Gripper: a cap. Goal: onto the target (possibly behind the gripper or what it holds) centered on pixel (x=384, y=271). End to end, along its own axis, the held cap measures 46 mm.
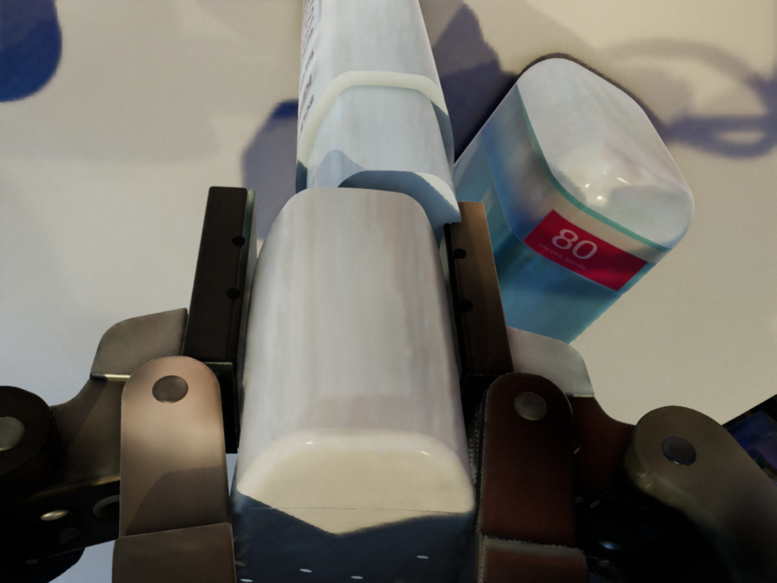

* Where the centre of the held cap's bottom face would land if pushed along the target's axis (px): [344, 271]
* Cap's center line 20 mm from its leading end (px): [347, 399]

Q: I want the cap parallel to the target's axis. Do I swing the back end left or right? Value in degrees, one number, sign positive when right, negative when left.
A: 2

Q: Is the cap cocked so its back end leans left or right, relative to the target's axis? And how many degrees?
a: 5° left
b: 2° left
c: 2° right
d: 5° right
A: b
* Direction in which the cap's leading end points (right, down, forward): [-0.05, -0.67, 0.74]

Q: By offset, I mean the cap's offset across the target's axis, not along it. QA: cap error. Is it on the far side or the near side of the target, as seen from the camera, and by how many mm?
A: Near side, 0.6 mm

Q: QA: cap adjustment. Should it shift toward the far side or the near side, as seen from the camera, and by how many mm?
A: Far side, 0.6 mm
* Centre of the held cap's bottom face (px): [346, 304]
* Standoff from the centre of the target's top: 8.0 mm
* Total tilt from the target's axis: 2°
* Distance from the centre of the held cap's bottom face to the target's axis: 6.7 mm
